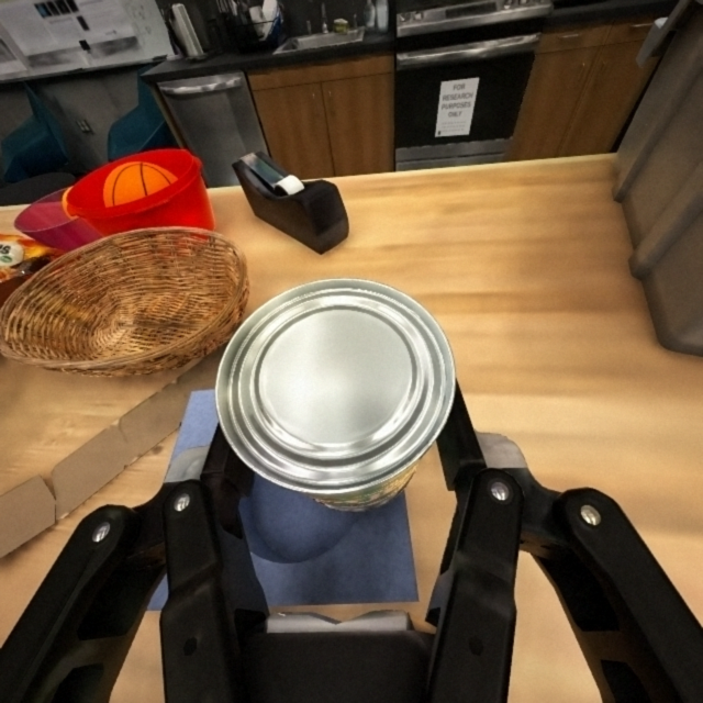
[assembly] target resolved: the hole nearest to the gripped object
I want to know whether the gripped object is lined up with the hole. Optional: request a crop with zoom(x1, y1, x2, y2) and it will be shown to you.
zoom(170, 300, 550, 680)
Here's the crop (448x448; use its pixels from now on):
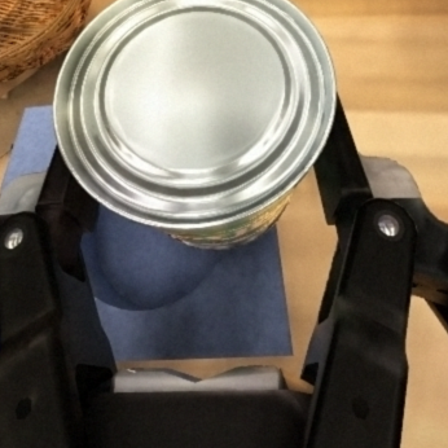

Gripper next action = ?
Swing the gripped object's rear end 2.3° left and 3.5° up in the image, pivoting on its leading end. Shift the gripped object 29.3 mm left and 15.7 mm down in the image. Then guide it straight in.

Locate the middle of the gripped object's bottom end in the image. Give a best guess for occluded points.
(215,160)

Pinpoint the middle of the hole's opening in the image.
(148,204)

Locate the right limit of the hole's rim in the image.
(234,202)

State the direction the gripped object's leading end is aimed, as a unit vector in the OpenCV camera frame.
[0.08, 0.52, 0.85]

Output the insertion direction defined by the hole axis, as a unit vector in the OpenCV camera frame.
[0.12, 0.57, 0.81]

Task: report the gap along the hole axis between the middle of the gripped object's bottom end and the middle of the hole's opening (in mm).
5.6 mm

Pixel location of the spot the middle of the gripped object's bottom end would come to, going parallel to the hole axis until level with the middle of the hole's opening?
(217,165)
